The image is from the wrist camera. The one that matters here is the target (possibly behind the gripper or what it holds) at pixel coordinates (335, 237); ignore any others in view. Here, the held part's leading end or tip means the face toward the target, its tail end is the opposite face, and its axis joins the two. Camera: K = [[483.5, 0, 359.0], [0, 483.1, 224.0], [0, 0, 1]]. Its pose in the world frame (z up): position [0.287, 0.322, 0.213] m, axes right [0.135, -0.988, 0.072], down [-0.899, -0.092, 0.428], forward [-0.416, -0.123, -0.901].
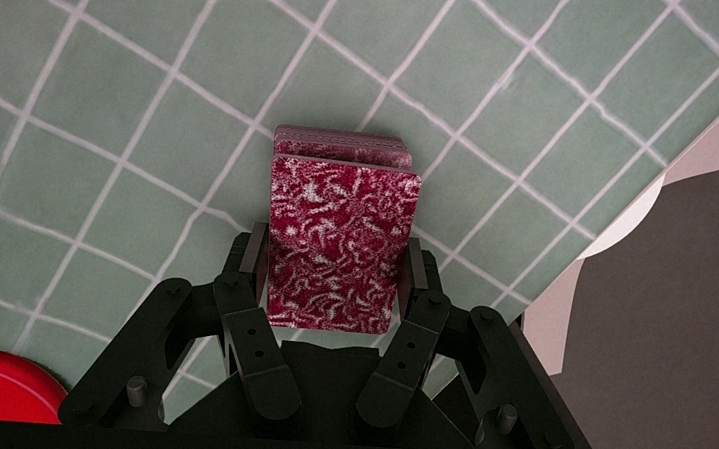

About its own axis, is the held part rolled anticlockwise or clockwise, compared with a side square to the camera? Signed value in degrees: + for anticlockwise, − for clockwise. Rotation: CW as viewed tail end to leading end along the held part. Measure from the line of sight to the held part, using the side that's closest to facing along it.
-2.1

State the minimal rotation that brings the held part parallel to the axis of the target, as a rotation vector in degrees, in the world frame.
[3, 8, 0]

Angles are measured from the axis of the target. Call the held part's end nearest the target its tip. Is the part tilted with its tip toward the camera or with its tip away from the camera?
It's tilted 7.2° with its tip toward the camera.

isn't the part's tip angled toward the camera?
yes

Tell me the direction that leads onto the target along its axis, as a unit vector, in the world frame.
[0.00, 0.00, -1.00]

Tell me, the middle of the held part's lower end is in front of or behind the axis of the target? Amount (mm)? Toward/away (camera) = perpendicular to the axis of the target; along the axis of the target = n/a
in front, 0.1 mm

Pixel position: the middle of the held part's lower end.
(336, 251)

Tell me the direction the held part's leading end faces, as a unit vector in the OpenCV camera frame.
[0.00, -0.54, 0.84]

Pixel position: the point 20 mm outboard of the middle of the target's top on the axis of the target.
(336, 259)

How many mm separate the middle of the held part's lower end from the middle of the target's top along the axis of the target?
13.4 mm

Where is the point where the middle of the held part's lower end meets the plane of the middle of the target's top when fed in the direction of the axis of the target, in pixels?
(335, 237)

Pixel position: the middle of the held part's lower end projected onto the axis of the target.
(336, 251)
